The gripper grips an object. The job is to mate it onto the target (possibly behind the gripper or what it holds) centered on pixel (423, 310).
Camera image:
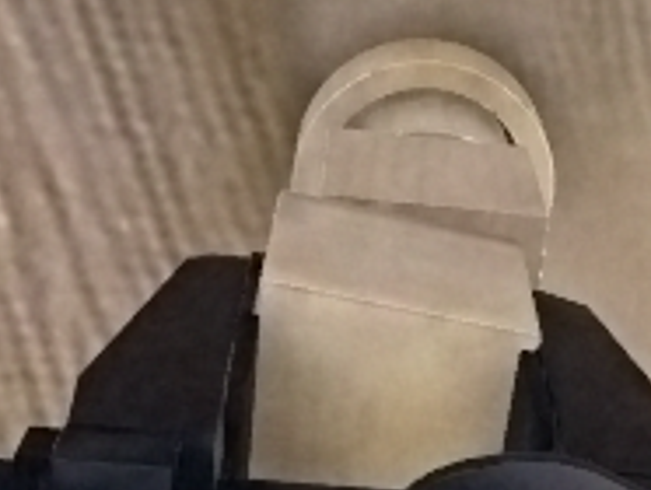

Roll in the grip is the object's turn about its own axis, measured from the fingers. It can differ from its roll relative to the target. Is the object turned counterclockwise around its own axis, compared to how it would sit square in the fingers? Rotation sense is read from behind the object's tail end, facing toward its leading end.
no

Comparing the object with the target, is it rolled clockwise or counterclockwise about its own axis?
clockwise

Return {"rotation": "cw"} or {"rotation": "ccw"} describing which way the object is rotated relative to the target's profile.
{"rotation": "cw"}

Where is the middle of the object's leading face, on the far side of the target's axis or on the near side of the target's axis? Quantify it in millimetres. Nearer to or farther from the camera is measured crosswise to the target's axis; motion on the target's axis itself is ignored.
near side, 0.3 mm

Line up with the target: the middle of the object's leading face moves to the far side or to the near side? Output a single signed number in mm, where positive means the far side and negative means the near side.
0.3

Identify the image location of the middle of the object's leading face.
(376, 318)

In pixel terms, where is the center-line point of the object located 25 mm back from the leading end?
(374, 409)

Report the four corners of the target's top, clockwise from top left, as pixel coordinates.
(318, 193), (551, 214), (521, 420), (299, 403)

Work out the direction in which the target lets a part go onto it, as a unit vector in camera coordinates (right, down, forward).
[-0.07, -0.34, 0.94]

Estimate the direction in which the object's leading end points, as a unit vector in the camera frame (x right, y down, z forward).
[-0.06, -0.33, 0.94]

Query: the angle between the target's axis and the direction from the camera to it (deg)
24°

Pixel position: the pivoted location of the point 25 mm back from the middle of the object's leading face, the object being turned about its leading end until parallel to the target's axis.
(376, 410)

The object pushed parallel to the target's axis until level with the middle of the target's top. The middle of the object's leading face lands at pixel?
(376, 310)
